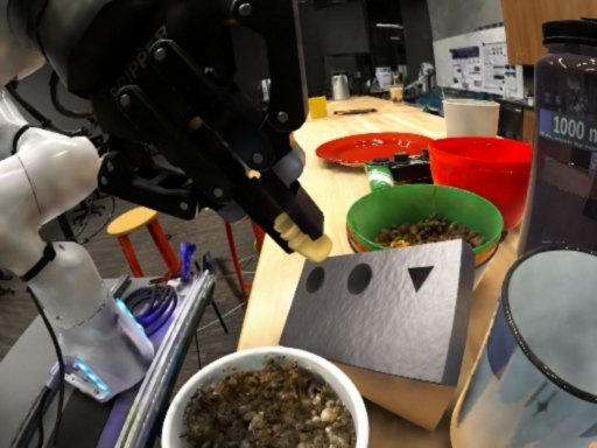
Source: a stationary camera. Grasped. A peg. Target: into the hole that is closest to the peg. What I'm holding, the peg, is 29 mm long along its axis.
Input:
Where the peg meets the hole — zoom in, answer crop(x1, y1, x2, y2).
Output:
crop(230, 180, 390, 340)
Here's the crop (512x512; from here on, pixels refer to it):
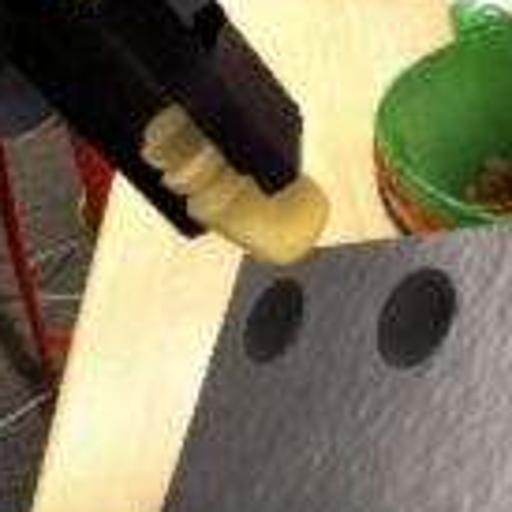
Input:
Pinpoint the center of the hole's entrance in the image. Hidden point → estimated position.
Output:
[414, 317]
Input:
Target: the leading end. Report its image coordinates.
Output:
[301, 228]
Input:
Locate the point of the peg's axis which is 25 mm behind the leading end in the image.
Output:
[179, 143]
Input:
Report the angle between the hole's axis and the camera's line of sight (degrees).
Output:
46°
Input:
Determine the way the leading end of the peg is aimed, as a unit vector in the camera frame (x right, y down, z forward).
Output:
[0.72, 0.52, 0.47]
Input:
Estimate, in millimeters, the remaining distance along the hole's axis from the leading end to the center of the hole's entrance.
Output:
22 mm
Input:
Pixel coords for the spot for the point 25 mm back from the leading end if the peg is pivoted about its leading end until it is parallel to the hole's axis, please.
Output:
[173, 151]
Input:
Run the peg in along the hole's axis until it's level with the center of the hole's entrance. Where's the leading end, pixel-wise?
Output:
[395, 284]
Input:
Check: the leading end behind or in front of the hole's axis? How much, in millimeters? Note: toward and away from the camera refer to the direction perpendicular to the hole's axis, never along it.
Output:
Behind, 8 mm
